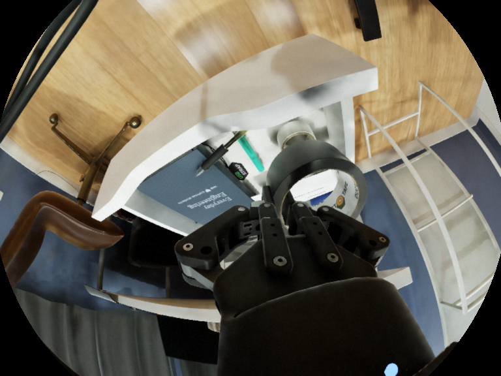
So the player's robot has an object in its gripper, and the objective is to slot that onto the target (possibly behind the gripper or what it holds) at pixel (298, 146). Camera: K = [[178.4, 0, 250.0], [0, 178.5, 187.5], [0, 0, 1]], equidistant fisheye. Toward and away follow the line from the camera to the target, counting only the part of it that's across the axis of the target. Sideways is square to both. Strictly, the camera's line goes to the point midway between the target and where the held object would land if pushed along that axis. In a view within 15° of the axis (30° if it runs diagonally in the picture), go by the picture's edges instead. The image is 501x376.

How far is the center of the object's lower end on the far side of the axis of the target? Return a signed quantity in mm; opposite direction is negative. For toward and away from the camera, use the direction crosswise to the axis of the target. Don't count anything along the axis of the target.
+5.4

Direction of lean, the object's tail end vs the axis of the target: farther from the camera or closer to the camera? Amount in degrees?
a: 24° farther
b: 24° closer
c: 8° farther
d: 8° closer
b

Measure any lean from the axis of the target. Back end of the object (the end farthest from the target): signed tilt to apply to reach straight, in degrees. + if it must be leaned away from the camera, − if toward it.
24°

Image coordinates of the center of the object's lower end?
(308, 180)

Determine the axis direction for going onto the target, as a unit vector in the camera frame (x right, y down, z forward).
[-0.12, -0.83, 0.54]

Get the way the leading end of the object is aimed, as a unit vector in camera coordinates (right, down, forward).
[-0.01, -0.54, 0.84]

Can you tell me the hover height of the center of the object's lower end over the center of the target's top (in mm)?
48.4

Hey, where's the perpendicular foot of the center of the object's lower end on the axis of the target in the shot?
(311, 176)

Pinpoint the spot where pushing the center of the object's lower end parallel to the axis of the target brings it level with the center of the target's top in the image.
(296, 149)
